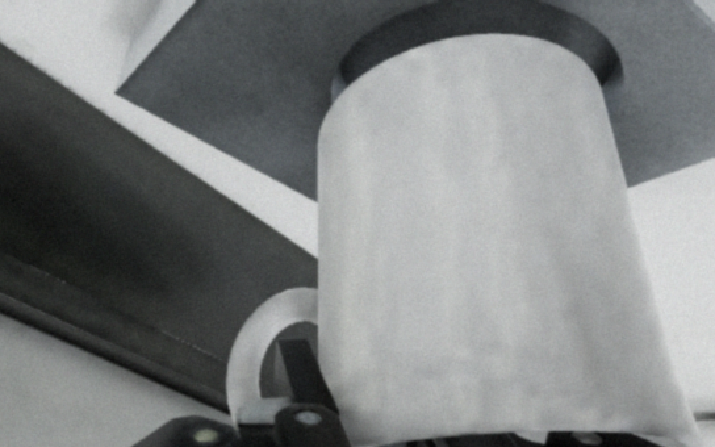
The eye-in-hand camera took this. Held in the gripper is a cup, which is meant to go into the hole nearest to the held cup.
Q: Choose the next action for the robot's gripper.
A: Tilt the cup's tail end 10° left and 3° towards the camera, pivoting on its leading end. Move the cup 3.7 mm right and 4.7 mm away from the camera. Then slide it straight in.
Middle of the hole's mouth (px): (467, 102)
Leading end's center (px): (450, 117)
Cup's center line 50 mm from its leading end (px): (474, 313)
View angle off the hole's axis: 51°
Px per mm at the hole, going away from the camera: 2.7
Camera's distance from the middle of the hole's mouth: 19.7 cm
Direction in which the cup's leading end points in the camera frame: [0.01, -0.94, 0.35]
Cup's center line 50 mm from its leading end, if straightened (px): (430, 308)
